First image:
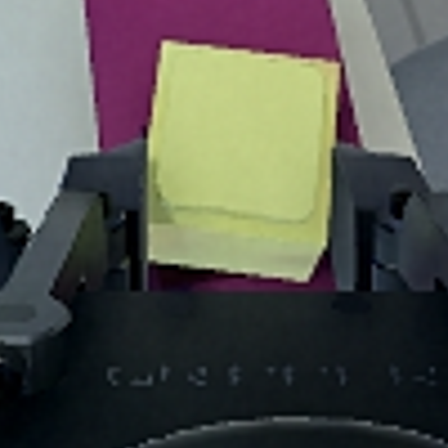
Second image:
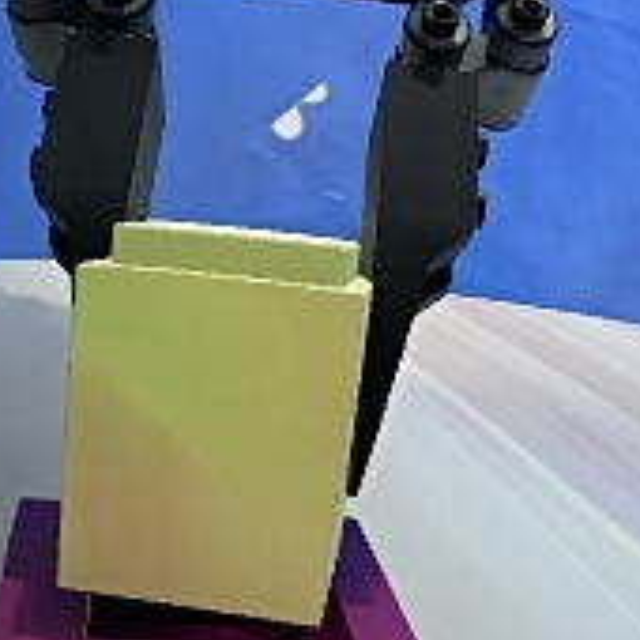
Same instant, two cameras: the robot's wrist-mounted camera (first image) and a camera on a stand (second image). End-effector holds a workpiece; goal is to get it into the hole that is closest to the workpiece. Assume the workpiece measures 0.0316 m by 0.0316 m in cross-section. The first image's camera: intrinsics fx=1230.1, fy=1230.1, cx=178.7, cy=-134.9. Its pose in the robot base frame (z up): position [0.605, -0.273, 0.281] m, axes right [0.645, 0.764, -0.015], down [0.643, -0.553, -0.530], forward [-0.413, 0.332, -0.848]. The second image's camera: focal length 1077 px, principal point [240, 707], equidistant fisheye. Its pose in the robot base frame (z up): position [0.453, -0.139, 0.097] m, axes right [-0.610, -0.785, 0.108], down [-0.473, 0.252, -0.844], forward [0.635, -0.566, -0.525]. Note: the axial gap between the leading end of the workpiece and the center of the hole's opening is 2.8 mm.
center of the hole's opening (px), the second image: [213, 584]
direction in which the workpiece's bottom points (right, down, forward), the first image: [0.01, 0.46, 0.89]
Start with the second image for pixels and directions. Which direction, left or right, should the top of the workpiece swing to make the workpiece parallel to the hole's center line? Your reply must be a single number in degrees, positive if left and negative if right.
0
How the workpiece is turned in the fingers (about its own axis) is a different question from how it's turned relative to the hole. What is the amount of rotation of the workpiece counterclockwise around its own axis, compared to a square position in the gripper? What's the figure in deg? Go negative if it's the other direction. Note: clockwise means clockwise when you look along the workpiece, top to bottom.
-7
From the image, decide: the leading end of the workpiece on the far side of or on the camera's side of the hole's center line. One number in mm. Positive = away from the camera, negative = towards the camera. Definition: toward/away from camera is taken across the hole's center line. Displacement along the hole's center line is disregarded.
-0.1
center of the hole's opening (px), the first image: [230, 193]
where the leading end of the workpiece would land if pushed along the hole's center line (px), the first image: [234, 193]
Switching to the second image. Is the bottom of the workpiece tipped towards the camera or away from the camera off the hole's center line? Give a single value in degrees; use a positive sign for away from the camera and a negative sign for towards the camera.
-5
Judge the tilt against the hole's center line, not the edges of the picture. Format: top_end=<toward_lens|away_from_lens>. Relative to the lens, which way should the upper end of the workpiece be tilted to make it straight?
top_end=toward_lens
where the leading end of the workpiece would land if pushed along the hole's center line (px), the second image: [208, 583]
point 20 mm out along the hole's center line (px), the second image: [229, 439]
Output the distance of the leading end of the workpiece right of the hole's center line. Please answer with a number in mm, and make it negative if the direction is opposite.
-0.7
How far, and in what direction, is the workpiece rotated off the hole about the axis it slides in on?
15 degrees clockwise
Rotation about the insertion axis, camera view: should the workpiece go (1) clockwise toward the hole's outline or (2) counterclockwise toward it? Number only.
2
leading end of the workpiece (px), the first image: [234, 188]
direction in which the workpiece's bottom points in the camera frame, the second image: [-0.10, 0.89, 0.45]
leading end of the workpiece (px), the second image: [210, 564]
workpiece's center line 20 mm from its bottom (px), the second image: [225, 414]
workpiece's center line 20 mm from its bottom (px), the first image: [237, 164]
